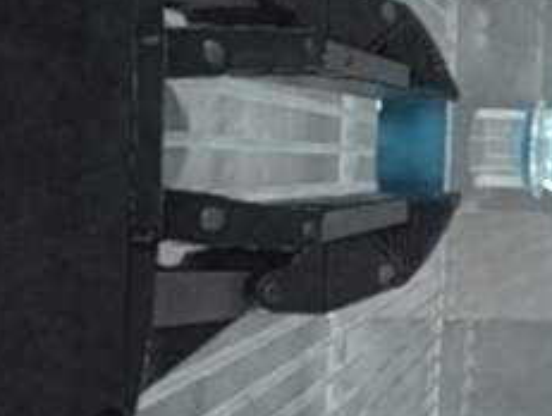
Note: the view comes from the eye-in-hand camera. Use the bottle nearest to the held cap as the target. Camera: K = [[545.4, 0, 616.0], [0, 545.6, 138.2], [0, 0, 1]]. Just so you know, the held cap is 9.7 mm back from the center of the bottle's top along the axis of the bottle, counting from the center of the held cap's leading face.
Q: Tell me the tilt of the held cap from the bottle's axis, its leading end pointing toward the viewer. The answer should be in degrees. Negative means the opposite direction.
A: -17
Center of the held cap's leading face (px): [445, 146]
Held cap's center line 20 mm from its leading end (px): [379, 145]
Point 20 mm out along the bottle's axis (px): [417, 144]
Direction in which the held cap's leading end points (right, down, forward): [0.95, 0.02, 0.32]
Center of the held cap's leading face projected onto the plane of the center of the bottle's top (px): [475, 147]
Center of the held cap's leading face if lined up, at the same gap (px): [448, 145]
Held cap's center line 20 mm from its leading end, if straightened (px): [384, 144]
